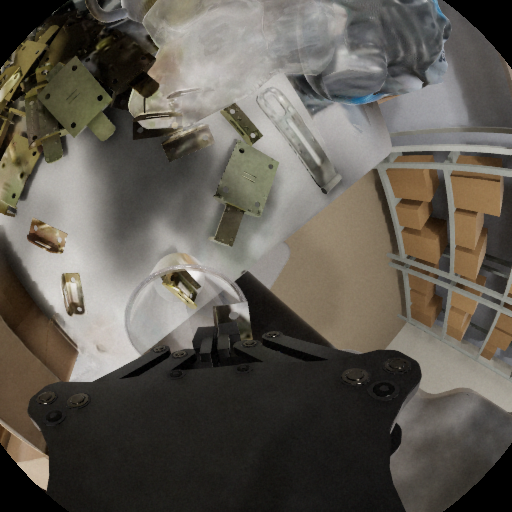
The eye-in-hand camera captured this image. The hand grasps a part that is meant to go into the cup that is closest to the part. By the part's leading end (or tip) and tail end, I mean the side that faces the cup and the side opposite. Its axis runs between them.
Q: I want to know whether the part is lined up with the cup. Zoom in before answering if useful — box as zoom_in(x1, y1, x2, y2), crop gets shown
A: zoom_in(90, 190, 360, 460)
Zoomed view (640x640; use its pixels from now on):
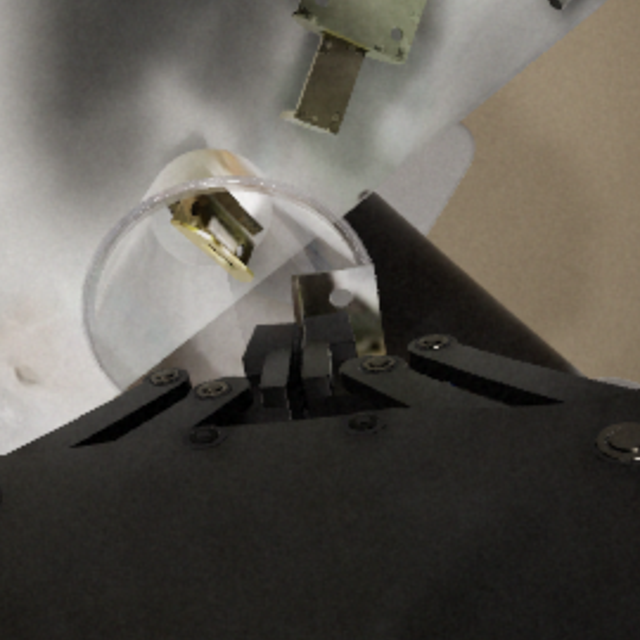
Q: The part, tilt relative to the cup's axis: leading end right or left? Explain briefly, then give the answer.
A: Leading end at (346, 355)
10 mm back along its center line: (350, 378)
If it were straight, that would be at (362, 383)
The difference has a component of 10.1 px left
At about 5.03 px/mm, that's 10.1 / 5.03 = 2.0 mm
Its tail end leans asin(2.0 / 10) = 12° that way, so its leading end points right
So: right
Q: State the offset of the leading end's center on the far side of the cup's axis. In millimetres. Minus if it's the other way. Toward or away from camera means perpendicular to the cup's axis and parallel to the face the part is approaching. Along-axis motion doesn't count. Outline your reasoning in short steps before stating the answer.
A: Leading end at (346, 355), cup at (233, 325)
Gap along the axis ≈ 15.6 mm
Pushed straight in, it lands at (326, 317)
Its miss has a component of 23.7 px away from the camera
Scale that way ≈ 3.52 px/mm
Offset = 23.7 / 3.52 = 6.7 mm
So: 6.7
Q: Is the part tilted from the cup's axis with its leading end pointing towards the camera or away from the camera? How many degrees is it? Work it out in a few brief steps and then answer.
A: Leading end at (346, 355)
10 mm back along its center line: (350, 378)
If it were straight, that would be at (362, 383)
The difference has a component of 7.5 px towards the camera
At about 3.61 px/mm, that's 7.5 / 3.61 = 2.1 mm
Its tail end leans asin(2.1 / 10) = 12° that way, so its leading end points away from the camera
So: away, 12°
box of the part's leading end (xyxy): [291, 262, 395, 432]
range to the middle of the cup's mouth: 12.2 cm
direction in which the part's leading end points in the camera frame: [-0.15, -0.12, 0.98]
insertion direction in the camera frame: [-0.38, -0.26, 0.89]
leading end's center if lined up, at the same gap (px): (243, 366)
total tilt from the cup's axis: 17°
